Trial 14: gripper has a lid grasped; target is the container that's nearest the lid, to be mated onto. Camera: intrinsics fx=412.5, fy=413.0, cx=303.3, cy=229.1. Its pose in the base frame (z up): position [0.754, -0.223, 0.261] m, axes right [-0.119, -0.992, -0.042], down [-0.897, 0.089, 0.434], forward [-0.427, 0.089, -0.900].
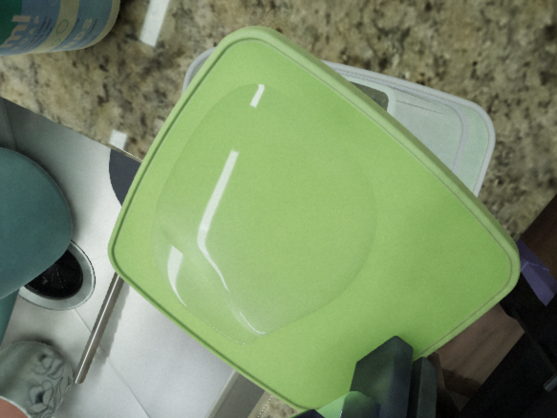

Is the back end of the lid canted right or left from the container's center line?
Left
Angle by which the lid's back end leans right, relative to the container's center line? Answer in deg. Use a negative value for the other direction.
-12.5
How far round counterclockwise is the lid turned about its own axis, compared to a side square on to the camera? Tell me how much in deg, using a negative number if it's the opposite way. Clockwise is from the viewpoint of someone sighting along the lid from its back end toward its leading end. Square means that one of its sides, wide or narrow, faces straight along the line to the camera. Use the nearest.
-11.7
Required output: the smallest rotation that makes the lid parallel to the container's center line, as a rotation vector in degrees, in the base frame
[13, 1, 0]
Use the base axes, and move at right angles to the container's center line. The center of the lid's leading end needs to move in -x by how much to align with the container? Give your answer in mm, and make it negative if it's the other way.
-3.9
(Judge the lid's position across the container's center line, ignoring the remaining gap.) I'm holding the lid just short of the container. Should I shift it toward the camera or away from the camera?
I should shift it toward the camera.
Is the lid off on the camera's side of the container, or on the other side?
the other side
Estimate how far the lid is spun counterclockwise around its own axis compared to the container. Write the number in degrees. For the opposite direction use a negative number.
-25.4
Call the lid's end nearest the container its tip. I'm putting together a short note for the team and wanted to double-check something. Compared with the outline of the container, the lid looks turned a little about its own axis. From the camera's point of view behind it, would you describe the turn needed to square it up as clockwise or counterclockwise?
Counterclockwise
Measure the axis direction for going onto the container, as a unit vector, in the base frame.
[0.00, 0.00, -1.00]
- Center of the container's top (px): [315, 222]
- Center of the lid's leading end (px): [289, 256]
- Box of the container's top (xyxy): [158, 25, 520, 361]
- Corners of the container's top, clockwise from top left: [180, 25], [520, 106], [409, 361], [158, 311]
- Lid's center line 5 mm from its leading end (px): [284, 264]
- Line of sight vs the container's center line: 24.8°
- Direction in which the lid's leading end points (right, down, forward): [0.26, -0.46, 0.85]
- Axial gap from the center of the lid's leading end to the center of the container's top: 16.0 mm
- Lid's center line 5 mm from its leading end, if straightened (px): [288, 263]
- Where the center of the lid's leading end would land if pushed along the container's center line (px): [292, 234]
